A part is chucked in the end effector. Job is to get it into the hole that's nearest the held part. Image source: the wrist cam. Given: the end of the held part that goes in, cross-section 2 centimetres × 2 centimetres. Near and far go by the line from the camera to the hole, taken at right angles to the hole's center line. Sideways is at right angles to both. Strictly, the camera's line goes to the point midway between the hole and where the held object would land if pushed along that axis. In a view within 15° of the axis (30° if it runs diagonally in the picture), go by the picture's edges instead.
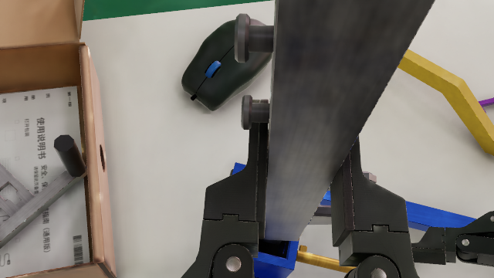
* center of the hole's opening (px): (272, 237)
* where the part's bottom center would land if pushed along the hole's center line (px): (274, 233)
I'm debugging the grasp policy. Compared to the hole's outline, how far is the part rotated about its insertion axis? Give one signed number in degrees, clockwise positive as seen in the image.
-10°
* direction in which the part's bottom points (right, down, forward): [0.02, 0.35, 0.94]
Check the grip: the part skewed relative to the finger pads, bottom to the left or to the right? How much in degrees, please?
0°
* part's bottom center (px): (281, 222)
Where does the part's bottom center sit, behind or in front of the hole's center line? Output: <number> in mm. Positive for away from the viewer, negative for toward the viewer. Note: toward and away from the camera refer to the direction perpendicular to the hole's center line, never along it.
2.6
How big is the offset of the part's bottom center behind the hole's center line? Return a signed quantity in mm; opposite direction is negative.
2.6
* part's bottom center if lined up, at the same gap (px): (279, 226)
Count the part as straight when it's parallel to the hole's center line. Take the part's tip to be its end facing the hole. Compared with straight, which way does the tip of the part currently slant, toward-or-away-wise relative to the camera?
Away from the camera
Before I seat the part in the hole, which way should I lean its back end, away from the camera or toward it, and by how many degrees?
Away from the camera, by 11 degrees.
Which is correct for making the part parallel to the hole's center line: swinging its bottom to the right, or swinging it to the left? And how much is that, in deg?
3° left
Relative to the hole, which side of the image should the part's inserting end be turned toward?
Left
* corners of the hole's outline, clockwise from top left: (259, 216), (292, 225), (286, 259), (252, 250)
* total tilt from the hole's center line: 11°
